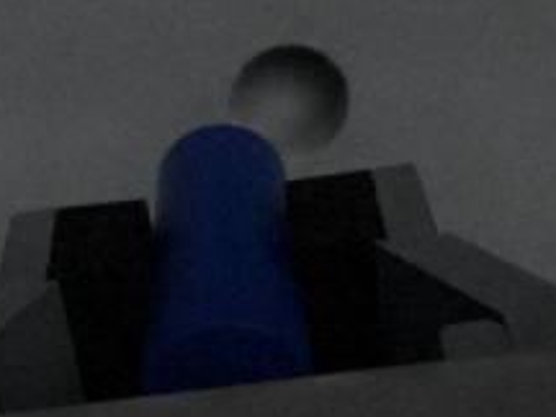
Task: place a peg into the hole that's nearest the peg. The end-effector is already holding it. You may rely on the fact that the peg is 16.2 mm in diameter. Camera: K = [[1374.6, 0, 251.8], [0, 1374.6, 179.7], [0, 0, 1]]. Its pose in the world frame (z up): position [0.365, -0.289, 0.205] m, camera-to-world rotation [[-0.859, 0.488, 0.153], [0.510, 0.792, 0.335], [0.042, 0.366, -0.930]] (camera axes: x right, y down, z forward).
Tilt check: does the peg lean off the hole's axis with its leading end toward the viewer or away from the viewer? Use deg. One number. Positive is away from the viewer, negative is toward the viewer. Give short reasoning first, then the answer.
If it were straight, the peg would be seen about 22° from end-on
It's seen about 24° from end-on
Its tail end leans 24 - 22 = 2° away from the viewer, so its leading end points toward the viewer
So: -2

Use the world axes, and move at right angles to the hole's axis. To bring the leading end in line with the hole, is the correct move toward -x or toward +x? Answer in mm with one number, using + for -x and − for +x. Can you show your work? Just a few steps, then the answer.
Move to the right ≈ 10.5 mm, along [-0.92, 0.40, 0.00]
Move away from the viewer ≈ 1.2 mm, along [0.40, 0.92, 0.00]
x: 10.5 × -0.92 + 1.2 × 0.4 = -9.2 mm
So: +9.2

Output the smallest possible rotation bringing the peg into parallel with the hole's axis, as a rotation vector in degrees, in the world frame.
[2, -2, 0]

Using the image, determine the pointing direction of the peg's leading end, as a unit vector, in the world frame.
[-0.03, -0.03, -1.00]

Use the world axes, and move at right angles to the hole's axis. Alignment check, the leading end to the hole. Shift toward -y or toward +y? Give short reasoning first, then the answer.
Move to the right ≈ 10.5 mm, along [-0.92, 0.40, 0.00]
Move away from the viewer ≈ 1.2 mm, along [0.40, 0.92, 0.00]
y: 10.5 × 0.4 + 1.2 × 0.92 = 5.3 mm
So: +y

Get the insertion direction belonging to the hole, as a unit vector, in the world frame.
[0.00, 0.00, -1.00]
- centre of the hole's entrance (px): (289, 103)
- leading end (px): (221, 183)
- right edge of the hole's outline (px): (348, 95)
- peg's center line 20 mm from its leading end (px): (223, 256)
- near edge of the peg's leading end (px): (212, 123)
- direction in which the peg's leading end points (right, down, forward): [-0.03, -0.40, 0.91]
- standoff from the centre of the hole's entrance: 30.9 mm
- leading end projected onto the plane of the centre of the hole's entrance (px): (217, 105)
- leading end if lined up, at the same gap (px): (306, 180)
